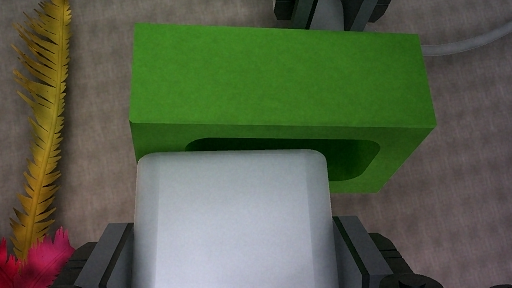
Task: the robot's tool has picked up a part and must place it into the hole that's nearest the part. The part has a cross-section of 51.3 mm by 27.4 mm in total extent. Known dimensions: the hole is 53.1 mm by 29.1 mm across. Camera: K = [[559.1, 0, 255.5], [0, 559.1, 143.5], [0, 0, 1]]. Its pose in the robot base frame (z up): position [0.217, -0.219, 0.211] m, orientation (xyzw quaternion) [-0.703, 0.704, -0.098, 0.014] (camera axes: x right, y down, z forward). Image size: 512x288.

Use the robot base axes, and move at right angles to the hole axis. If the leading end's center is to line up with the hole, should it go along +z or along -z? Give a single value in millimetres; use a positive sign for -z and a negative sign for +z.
-4

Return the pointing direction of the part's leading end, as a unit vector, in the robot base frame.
[0.96, 0.00, -0.28]

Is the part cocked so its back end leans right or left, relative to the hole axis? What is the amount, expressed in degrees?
0 degrees

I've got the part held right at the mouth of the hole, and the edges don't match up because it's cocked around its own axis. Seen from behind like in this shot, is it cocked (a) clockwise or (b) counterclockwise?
b

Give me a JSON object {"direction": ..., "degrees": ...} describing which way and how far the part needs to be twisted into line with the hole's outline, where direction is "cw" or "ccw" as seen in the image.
{"direction": "cw", "degrees": 5}

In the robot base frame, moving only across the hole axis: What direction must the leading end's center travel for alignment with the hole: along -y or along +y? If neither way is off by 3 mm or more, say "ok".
-y

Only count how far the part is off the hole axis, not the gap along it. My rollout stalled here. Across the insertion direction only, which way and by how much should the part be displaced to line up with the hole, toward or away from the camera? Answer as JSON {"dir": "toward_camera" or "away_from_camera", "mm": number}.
{"dir": "toward_camera", "mm": 3}

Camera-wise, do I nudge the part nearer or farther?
nearer

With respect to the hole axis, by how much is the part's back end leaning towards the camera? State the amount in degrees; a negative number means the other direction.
0

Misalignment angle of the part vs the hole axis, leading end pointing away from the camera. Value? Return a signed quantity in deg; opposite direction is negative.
0

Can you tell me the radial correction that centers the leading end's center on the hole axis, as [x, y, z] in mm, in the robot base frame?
[1.2, -13.0, 4.1]

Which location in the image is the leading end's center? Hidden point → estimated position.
[232, 167]

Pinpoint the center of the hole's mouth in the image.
[279, 161]

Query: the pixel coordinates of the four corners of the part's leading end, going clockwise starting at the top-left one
[134, 149], [328, 145], [315, 183], [148, 187]

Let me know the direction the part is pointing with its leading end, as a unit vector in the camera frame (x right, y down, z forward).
[-0.04, -0.90, 0.43]

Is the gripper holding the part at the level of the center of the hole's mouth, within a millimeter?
Yes

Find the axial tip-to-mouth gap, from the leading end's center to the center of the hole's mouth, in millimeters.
0

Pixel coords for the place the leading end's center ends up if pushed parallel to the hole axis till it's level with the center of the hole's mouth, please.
[232, 167]
